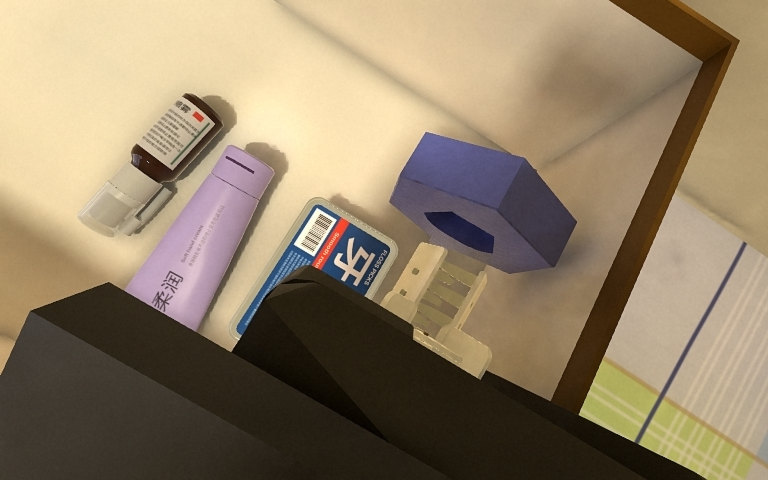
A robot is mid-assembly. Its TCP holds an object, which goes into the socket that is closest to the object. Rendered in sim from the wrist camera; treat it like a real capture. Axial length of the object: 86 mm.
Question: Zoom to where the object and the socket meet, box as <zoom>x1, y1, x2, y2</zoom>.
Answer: <zoom>370, 180, 560, 370</zoom>
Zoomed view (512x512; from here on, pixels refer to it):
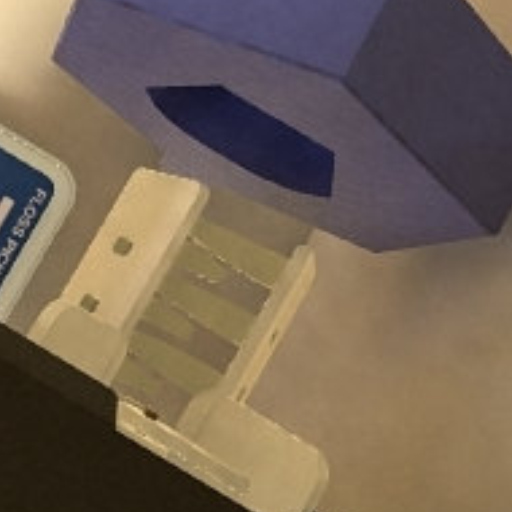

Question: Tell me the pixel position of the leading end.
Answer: [234, 217]

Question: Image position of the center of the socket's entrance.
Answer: [245, 138]

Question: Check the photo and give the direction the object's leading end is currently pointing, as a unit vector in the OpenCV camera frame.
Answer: [0.51, -0.85, 0.10]

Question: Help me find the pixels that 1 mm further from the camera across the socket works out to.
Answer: 1.9

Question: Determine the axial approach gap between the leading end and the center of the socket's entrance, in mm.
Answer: 12.1

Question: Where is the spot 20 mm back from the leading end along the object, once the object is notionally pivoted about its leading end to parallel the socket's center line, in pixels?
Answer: [172, 329]

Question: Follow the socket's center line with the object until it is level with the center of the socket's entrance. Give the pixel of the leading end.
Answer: [270, 151]

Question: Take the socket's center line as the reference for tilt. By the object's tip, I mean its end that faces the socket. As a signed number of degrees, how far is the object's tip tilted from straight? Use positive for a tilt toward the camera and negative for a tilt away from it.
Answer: +4°

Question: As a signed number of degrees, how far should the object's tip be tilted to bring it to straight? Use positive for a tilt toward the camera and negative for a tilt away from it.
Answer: -4°
